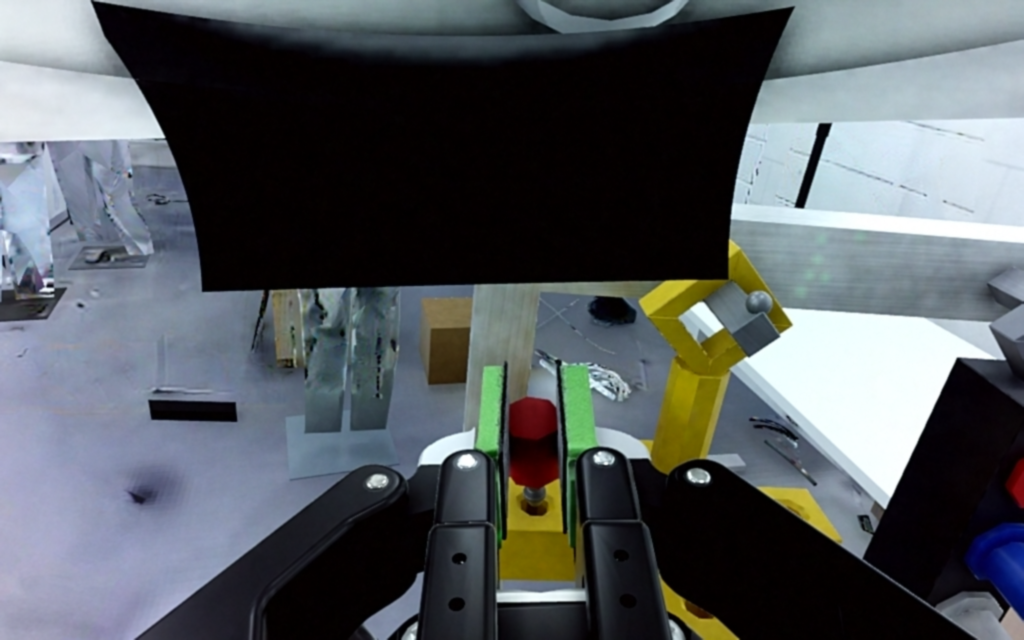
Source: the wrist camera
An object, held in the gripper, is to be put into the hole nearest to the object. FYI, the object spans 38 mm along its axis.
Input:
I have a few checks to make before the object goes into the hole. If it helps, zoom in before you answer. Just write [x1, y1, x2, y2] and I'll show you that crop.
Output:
[470, 400, 630, 560]
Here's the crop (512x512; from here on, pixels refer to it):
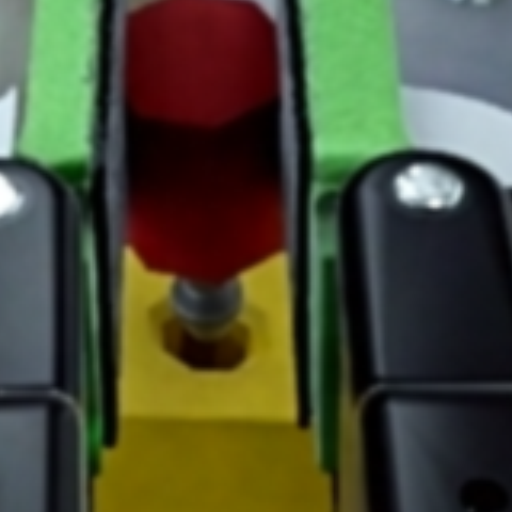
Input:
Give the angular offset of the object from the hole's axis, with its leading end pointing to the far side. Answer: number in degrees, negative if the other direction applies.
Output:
13
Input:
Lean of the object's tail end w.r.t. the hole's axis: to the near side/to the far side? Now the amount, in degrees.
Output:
13° to the near side
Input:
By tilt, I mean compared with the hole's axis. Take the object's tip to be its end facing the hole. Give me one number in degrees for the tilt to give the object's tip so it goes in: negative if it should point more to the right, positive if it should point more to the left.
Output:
+6°
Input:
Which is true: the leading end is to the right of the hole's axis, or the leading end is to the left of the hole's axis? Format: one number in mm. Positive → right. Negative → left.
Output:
0
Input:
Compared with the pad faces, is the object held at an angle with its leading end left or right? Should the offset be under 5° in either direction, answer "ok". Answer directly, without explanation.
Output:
ok
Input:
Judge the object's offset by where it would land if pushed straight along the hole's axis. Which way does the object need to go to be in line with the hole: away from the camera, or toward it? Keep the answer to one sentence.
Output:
It needs to go away from the camera.
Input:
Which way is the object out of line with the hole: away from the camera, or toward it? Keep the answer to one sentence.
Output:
It is out of line toward the camera.
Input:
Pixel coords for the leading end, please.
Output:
[208, 326]
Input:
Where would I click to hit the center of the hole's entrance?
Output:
[209, 327]
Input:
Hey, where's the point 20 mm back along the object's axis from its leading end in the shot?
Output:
[203, 191]
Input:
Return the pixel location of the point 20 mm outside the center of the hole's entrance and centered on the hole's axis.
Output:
[233, 163]
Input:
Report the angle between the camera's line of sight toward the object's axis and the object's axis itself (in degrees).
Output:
36
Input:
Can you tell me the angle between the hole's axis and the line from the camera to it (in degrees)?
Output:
49
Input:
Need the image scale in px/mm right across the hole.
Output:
10.2
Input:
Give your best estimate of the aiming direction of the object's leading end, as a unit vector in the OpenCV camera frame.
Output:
[0.05, 0.79, 0.61]
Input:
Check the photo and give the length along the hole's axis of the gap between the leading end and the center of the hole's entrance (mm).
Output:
2
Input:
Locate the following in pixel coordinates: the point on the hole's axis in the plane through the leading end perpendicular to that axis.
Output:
[211, 312]
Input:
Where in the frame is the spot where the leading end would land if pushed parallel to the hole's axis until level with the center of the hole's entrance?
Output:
[206, 342]
